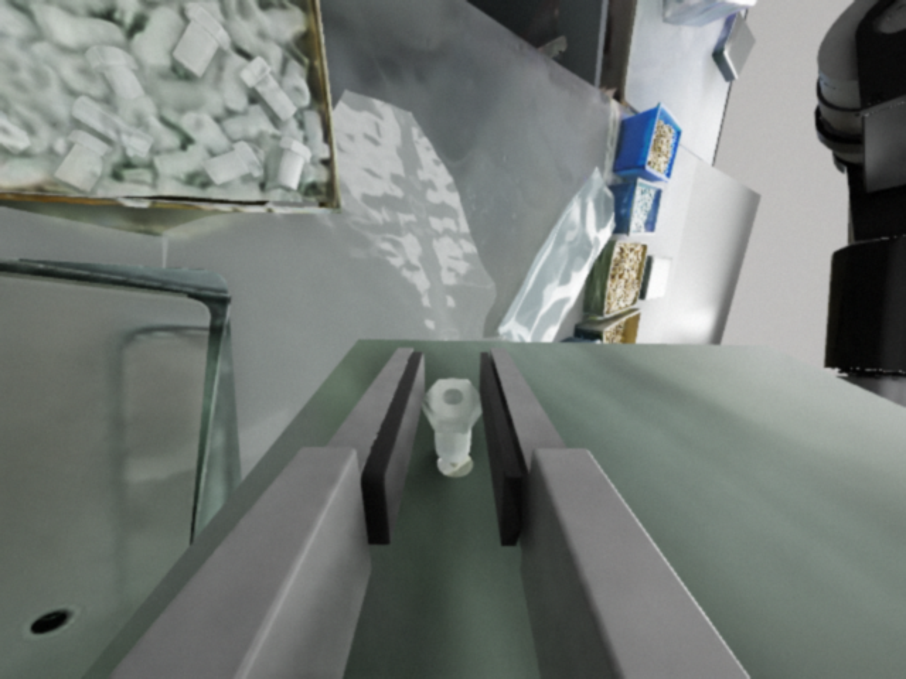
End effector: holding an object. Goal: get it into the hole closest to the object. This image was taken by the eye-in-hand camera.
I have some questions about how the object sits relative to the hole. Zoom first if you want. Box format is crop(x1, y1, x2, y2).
crop(350, 350, 540, 540)
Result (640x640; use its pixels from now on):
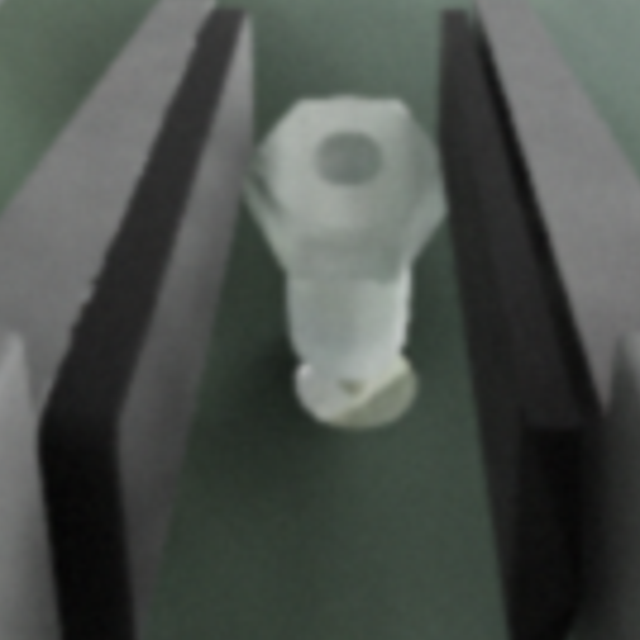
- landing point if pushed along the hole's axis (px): x=347, y=347
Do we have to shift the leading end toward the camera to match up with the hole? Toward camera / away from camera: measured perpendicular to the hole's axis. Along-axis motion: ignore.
yes
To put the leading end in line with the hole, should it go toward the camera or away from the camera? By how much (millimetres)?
toward, 3.7 mm
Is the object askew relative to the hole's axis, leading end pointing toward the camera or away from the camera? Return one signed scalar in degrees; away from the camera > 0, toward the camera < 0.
14
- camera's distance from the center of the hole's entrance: 9.9 cm
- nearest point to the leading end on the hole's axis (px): x=356, y=360
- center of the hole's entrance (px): x=356, y=377
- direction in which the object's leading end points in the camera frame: [0.00, 0.78, 0.62]
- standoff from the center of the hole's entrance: 2.1 mm
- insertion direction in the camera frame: [0.00, 0.91, 0.41]
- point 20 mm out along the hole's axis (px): x=357, y=203
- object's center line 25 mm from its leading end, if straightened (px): x=348, y=108
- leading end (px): x=347, y=330
